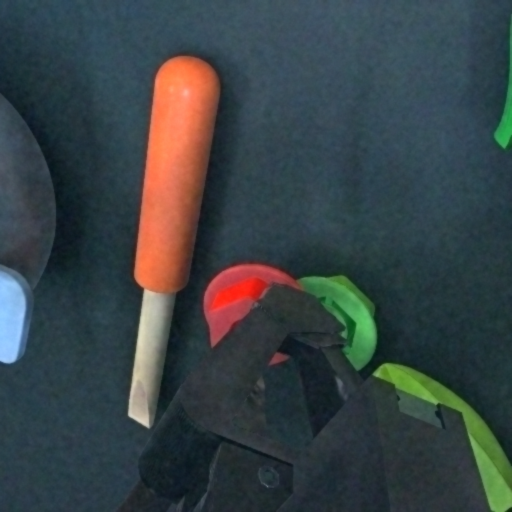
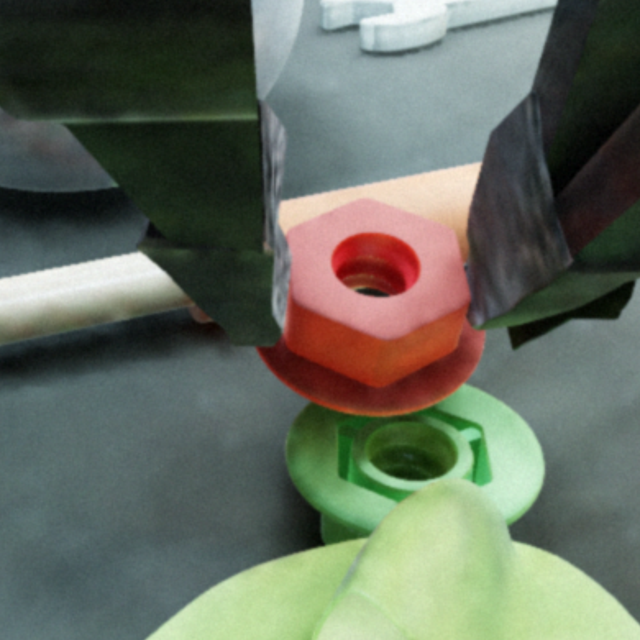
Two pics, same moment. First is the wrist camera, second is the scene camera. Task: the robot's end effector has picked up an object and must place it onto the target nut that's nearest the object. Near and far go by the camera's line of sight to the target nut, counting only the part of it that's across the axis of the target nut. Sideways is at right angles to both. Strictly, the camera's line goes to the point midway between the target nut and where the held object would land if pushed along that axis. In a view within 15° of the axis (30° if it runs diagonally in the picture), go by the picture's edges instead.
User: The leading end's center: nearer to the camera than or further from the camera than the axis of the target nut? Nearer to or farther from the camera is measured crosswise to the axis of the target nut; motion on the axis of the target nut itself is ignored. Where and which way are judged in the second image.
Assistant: further
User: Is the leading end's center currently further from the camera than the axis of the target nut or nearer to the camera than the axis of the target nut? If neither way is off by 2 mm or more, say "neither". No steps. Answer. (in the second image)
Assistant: further
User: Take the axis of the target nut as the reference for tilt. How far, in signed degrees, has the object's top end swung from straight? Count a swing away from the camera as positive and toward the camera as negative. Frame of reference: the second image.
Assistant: -17°
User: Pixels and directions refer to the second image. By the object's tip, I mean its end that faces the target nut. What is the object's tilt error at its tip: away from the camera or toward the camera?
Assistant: The tip is off by 17° away from the camera.
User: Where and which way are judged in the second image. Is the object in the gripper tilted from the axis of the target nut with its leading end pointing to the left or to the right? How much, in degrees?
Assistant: 6° left
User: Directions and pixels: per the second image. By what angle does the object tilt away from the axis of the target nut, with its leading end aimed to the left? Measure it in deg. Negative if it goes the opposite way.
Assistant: 6
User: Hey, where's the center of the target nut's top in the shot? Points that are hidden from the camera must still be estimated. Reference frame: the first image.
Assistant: (321, 329)
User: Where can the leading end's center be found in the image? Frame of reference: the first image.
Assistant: (258, 310)
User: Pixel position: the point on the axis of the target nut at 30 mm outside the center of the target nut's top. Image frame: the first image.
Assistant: (278, 381)
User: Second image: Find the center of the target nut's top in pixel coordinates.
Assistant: (411, 444)
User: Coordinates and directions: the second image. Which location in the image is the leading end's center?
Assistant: (364, 323)
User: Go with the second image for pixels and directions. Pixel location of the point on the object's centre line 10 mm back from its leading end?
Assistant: (373, 278)
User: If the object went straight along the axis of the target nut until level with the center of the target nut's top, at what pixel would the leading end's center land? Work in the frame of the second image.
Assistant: (362, 366)
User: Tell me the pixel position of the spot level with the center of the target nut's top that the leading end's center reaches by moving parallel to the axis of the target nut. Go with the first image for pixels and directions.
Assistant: (270, 299)
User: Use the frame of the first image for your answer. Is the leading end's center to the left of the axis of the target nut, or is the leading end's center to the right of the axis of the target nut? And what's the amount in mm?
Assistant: 18.3 mm left
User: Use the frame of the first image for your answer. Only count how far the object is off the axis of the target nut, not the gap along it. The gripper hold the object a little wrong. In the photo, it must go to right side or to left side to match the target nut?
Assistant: Right side
